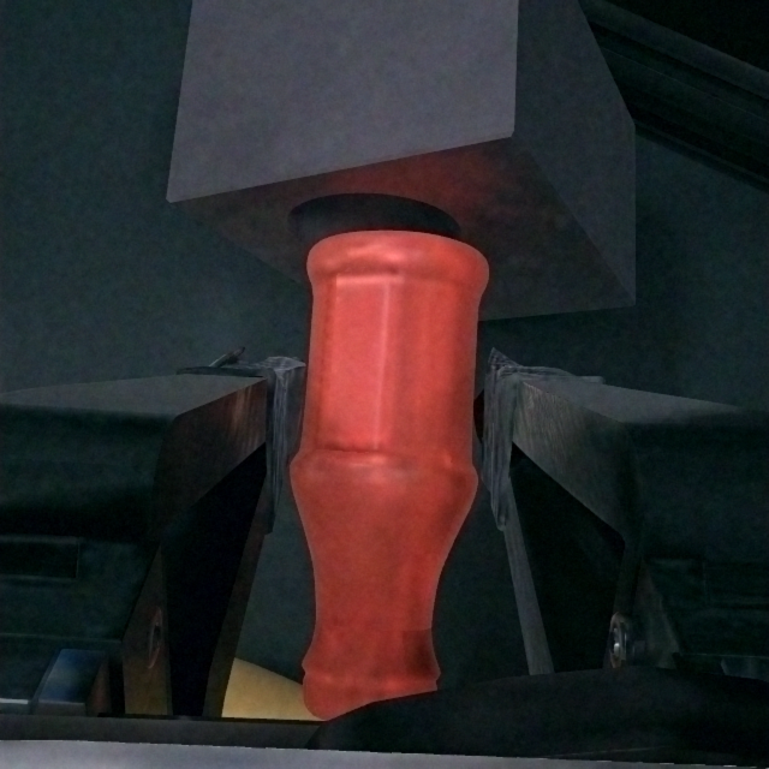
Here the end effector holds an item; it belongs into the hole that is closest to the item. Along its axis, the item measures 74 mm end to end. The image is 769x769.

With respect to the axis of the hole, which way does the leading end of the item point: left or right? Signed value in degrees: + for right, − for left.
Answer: 0
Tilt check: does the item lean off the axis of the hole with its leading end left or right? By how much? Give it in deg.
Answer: 0 degrees
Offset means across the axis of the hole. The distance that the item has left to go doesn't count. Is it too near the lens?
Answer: Yes
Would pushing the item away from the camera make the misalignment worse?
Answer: No
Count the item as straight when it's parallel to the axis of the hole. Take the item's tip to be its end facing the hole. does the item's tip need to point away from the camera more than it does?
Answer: yes
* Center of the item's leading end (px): [398, 254]
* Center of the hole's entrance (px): [373, 230]
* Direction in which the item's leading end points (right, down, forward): [0.06, -0.99, 0.15]
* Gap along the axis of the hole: 8.8 mm
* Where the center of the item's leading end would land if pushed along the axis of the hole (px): [402, 206]
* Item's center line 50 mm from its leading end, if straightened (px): [379, 556]
